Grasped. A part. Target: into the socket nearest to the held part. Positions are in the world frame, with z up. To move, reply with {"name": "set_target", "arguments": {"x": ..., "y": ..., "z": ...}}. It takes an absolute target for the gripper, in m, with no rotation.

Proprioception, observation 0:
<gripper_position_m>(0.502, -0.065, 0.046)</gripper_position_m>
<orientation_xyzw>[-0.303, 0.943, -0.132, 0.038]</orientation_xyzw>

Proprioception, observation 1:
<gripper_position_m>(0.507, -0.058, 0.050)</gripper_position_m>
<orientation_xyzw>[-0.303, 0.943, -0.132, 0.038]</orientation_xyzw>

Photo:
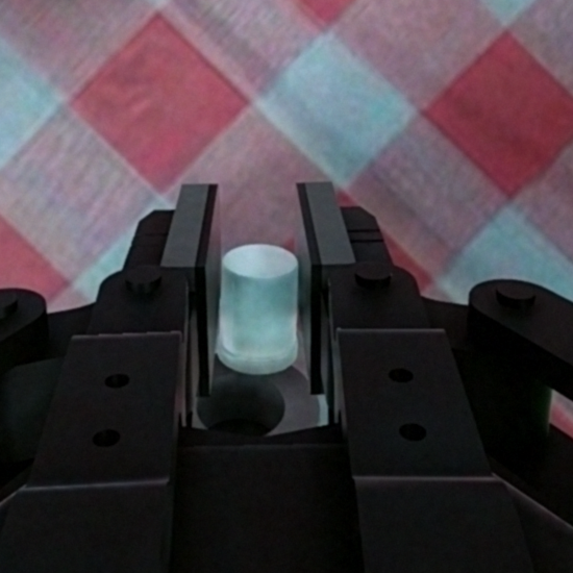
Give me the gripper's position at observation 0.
(0.502, -0.065, 0.046)

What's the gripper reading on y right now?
-0.058

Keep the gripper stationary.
{"name": "set_target", "arguments": {"x": 0.507, "y": -0.058, "z": 0.050}}
